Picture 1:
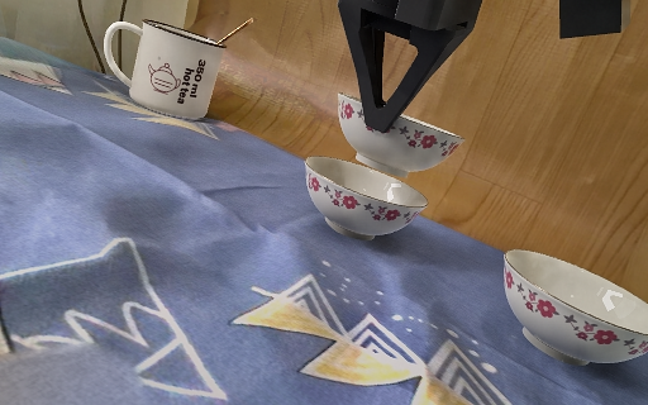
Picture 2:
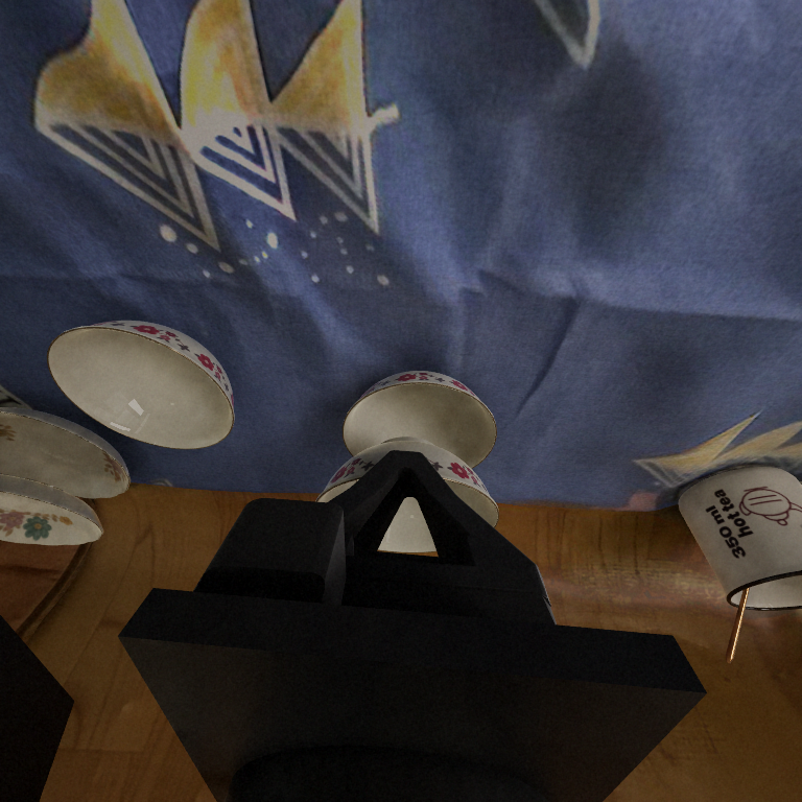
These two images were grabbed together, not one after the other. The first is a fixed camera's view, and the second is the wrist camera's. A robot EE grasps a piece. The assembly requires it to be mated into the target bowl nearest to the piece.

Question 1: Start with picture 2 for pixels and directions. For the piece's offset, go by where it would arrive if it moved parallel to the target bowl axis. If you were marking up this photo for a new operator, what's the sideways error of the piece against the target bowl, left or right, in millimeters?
Left, 6.5 mm

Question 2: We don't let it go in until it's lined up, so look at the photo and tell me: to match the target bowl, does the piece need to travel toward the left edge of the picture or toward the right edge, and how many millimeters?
Toward the right edge, 6.5 mm

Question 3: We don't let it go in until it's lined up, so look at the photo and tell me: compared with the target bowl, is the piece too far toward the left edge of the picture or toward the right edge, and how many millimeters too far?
Toward the left edge, 6.5 mm

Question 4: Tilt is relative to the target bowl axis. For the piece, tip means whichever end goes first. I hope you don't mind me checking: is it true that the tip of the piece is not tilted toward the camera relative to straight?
No

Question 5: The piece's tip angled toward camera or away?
toward

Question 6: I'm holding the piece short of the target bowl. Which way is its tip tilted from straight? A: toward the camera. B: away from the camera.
A
